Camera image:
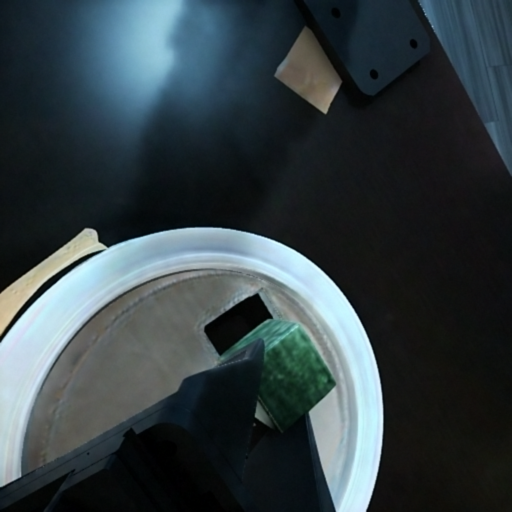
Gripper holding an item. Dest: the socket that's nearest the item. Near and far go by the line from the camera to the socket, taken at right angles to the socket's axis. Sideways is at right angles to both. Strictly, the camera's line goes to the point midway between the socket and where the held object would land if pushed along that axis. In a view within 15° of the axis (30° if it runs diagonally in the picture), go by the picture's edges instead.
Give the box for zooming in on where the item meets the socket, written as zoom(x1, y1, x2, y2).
zoom(90, 252, 350, 512)
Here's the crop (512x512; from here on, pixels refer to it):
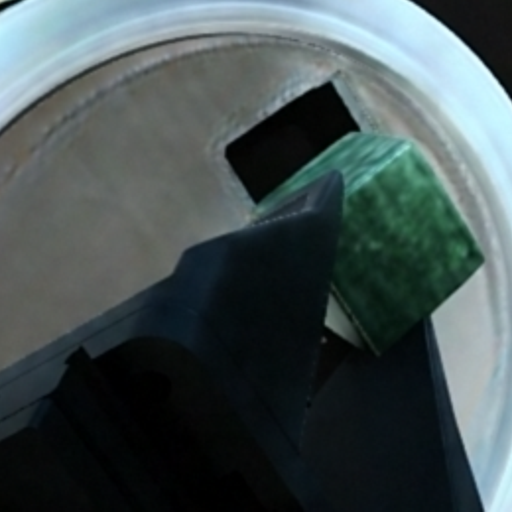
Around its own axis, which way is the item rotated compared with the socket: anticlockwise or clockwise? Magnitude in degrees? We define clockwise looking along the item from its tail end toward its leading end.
1° anticlockwise
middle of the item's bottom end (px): (335, 224)
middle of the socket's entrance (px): (320, 171)
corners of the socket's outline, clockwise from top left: (219, 149), (338, 65), (412, 192), (302, 281)
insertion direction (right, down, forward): [-0.39, 0.07, 0.92]
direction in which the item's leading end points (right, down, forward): [-0.38, 0.09, 0.92]
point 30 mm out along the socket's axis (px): (378, 188)
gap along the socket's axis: 13 mm
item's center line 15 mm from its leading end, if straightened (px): (365, 236)
